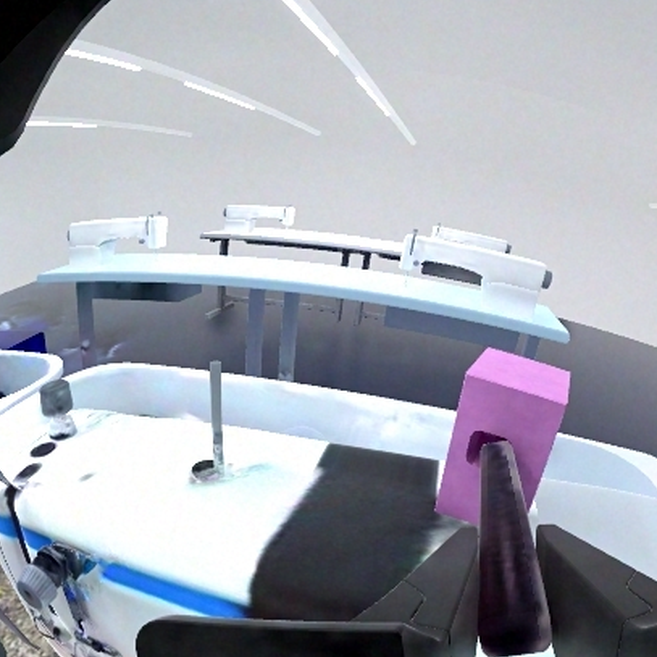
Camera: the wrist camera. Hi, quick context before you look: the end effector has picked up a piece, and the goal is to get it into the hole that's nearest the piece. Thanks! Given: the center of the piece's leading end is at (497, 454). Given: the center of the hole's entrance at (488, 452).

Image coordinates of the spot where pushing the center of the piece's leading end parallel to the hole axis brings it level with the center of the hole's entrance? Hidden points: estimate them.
(498, 450)

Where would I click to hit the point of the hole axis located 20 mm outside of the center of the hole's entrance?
(476, 478)

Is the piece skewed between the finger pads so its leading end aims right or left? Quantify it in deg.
1° right

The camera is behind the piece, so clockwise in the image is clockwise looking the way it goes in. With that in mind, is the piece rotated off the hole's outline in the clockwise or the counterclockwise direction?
It's rotated off in the counterclockwise direction.

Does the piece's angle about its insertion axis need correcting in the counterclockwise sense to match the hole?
No.

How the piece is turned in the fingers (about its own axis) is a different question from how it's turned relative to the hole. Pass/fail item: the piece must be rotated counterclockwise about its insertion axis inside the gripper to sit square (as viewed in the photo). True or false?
False

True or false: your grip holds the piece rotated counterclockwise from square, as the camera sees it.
True

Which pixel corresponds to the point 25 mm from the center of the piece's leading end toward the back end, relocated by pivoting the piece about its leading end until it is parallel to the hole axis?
(483, 488)

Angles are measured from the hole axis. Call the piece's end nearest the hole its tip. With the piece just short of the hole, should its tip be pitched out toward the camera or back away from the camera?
Out toward the camera

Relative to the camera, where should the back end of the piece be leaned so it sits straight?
Away from the camera

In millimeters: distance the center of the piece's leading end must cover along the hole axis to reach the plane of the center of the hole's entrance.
3 mm

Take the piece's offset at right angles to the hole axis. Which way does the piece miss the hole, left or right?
right

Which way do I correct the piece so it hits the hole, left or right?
left

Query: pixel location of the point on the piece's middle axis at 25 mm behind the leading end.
(500, 488)

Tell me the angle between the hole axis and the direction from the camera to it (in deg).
27

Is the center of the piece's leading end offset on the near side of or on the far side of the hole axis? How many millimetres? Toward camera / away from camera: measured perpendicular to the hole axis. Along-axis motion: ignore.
2 mm to the near side

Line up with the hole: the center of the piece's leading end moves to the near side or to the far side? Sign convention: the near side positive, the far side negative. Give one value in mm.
-2

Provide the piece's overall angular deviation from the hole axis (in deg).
12

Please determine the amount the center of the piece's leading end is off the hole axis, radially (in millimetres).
4
